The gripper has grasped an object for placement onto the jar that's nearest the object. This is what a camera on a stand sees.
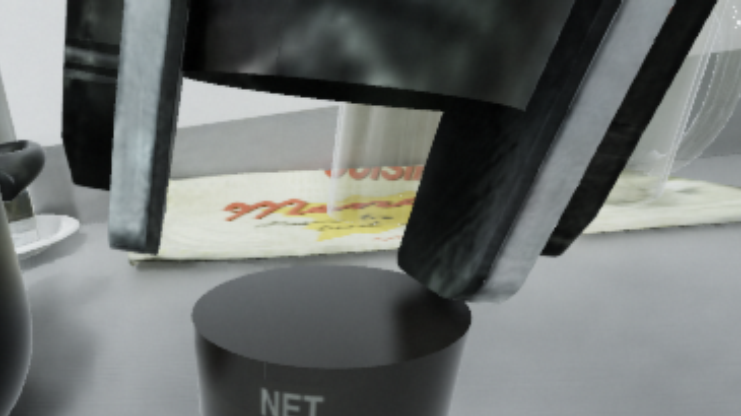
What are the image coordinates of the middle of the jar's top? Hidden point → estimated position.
(318, 304)
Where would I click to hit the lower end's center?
(334, 94)
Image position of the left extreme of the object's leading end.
(182, 77)
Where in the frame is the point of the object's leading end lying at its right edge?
(514, 114)
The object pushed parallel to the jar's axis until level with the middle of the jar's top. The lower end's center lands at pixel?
(321, 305)
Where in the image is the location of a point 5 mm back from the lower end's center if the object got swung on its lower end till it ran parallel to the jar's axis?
(337, 46)
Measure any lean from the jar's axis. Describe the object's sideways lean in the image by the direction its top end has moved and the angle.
Right, 13°
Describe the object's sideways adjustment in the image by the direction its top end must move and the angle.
Left, 13°
